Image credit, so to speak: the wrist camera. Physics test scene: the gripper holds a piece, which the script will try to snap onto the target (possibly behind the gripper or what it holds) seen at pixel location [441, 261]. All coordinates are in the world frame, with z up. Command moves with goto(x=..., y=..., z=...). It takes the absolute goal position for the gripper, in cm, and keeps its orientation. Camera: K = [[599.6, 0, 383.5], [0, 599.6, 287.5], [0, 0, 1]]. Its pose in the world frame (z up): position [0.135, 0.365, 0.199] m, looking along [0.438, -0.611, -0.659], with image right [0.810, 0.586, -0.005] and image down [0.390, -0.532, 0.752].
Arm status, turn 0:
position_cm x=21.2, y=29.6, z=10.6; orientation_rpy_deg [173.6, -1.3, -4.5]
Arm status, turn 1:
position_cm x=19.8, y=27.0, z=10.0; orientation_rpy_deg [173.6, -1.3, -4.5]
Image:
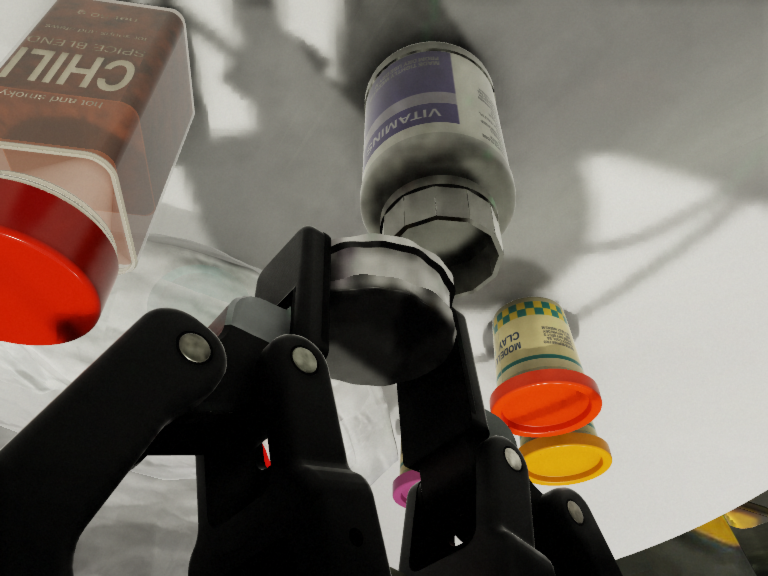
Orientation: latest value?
[173.6, -1.3, -4.5]
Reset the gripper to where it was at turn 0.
goto(x=21.2, y=29.6, z=10.6)
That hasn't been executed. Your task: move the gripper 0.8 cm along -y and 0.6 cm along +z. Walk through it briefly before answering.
Now at x=19.8, y=27.0, z=10.0
Move by x=0.0, y=-0.8, z=0.6
x: 19.8 + 0.0 = 19.8
y: 27.0 - 0.8 = 26.2
z: 10.0 + 0.6 = 10.6
Answer: goto(x=19.8, y=26.2, z=10.6)
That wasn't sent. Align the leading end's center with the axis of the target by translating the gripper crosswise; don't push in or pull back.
goto(x=21.8, y=27.4, z=10.0)
